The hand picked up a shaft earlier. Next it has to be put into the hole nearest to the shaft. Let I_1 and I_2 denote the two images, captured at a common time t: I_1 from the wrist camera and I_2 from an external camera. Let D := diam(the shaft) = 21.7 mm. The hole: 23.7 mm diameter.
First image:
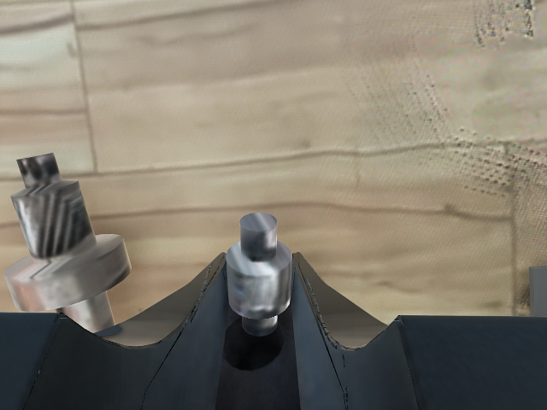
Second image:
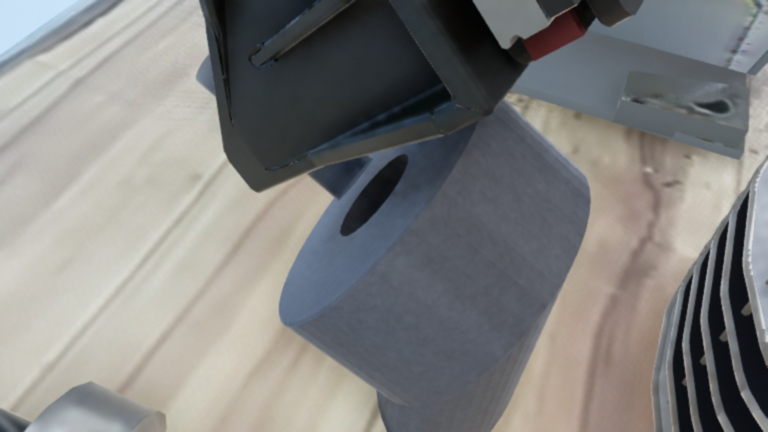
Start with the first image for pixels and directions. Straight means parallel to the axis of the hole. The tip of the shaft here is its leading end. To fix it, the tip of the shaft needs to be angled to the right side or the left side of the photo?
It needs to be angled to the right side.
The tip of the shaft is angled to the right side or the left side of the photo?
It is angled to the left side.
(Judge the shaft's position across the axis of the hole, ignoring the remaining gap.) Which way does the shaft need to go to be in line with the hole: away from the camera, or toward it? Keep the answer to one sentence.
It needs to go toward the camera.
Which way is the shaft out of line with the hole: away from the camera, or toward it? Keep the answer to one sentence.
It is out of line away from the camera.
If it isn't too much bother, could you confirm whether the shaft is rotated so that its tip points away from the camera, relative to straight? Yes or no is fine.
No
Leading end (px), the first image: (259, 323)
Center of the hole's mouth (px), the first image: (252, 340)
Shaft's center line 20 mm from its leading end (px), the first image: (259, 279)
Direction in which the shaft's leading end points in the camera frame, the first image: [0.00, 0.88, 0.47]
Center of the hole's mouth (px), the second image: (373, 194)
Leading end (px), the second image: (355, 179)
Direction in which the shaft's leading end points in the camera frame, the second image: [0.77, 0.64, 0.00]
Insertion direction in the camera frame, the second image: [0.75, 0.60, 0.27]
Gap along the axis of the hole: 4 mm
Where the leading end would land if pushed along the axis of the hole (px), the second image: (369, 191)
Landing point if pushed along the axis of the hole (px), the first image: (262, 330)
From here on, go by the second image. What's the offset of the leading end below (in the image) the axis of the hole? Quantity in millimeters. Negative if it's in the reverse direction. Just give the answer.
0
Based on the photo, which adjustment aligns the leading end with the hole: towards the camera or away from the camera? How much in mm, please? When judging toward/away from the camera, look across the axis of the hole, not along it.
5 mm towards
